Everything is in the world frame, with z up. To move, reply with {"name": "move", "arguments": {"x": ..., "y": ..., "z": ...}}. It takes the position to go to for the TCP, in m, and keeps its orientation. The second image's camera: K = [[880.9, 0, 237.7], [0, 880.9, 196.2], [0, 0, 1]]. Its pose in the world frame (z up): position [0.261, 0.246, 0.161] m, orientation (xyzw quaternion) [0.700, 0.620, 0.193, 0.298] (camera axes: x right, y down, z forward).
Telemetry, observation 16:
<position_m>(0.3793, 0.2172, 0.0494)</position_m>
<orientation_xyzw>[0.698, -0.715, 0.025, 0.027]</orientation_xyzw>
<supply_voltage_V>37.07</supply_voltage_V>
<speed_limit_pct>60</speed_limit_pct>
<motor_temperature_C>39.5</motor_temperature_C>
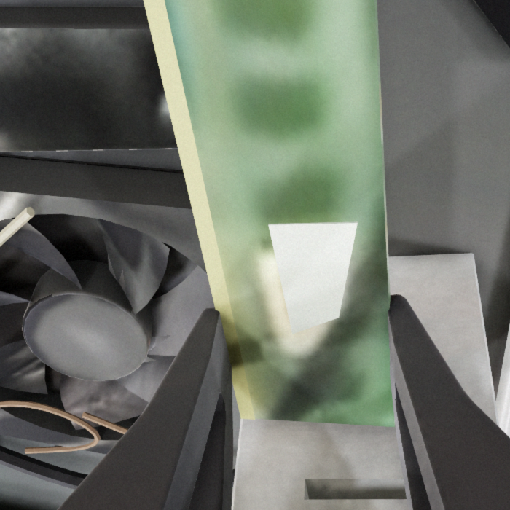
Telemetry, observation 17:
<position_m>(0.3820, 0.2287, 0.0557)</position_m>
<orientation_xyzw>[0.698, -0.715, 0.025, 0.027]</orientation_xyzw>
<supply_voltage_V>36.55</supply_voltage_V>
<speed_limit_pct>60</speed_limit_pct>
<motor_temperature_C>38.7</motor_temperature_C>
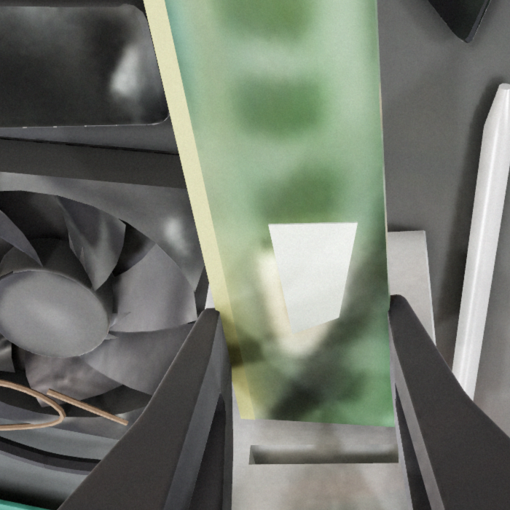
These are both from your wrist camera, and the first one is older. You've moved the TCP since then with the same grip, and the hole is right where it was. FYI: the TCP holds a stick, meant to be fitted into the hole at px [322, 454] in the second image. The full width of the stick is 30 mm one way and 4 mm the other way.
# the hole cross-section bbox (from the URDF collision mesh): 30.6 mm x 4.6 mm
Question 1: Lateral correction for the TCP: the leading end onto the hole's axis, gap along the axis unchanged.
{"name": "move", "arguments": {"x": 0.3820, "y": 0.2285, "z": 0.0557}}

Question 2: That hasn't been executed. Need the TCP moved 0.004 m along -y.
{"name": "move", "arguments": {"x": 0.3820, "y": 0.2247, "z": 0.0557}}

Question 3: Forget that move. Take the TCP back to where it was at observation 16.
{"name": "move", "arguments": {"x": 0.3793, "y": 0.2172, "z": 0.0494}}
